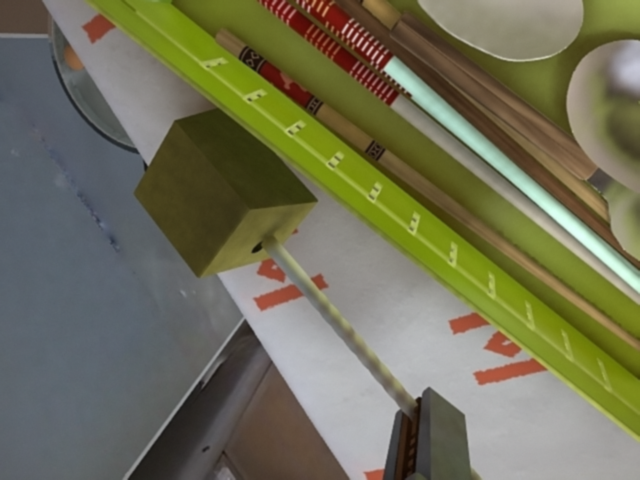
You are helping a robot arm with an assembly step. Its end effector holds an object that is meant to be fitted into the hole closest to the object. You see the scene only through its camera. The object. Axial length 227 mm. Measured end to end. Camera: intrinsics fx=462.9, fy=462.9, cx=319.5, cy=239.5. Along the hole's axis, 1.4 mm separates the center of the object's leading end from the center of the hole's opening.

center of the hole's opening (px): (259, 247)
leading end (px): (266, 239)
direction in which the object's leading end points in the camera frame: [-0.64, -0.72, 0.25]
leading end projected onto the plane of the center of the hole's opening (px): (264, 237)
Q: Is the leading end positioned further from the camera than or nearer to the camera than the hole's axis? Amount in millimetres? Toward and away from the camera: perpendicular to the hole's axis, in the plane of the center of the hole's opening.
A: nearer, 5 mm
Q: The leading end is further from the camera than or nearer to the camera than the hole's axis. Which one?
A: nearer
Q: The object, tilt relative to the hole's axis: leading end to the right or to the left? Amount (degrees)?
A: 0°
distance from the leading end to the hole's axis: 6 mm
